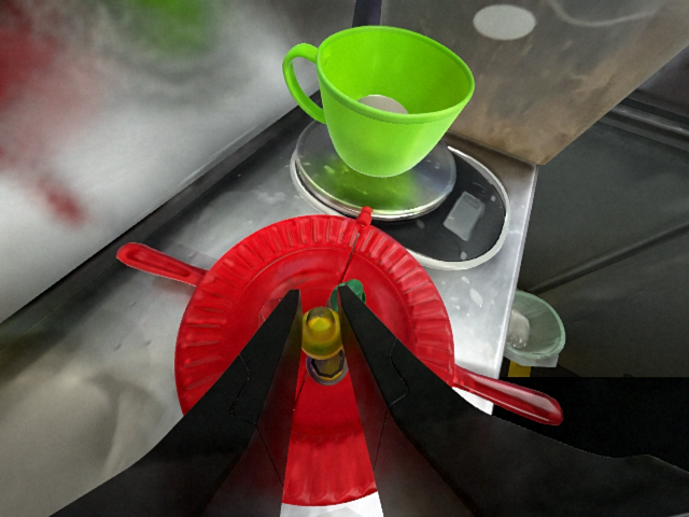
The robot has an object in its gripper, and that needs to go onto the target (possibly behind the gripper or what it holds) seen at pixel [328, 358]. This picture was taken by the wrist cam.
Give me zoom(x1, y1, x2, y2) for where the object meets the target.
zoom(240, 270, 370, 400)
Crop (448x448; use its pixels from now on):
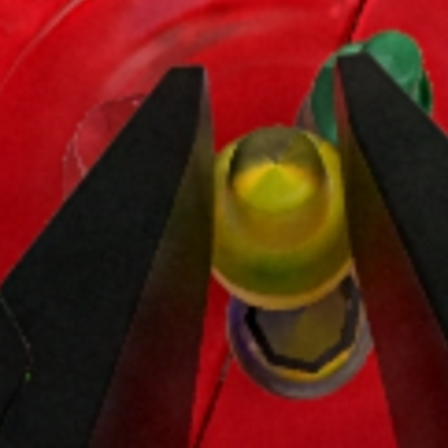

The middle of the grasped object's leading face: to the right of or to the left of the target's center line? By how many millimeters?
Left, 3 mm

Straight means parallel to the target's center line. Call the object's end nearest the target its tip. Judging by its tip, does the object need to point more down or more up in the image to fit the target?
up

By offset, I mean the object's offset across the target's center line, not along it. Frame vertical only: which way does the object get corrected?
Toward the bottom

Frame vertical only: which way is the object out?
Toward the top

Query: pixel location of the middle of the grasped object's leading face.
[282, 228]

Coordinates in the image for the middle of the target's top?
[304, 307]

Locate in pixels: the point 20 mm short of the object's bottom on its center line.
[278, 193]

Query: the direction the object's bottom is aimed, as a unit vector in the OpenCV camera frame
[-0.07, 0.50, 0.86]

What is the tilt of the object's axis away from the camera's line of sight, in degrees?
10.9 degrees

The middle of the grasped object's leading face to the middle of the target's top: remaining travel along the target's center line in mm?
Unclear from nearly end-on: roughly 5 to 18 mm. A side view would help.

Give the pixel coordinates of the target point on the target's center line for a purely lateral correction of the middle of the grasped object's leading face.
[305, 302]

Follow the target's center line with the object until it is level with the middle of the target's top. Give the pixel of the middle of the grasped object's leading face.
[282, 236]
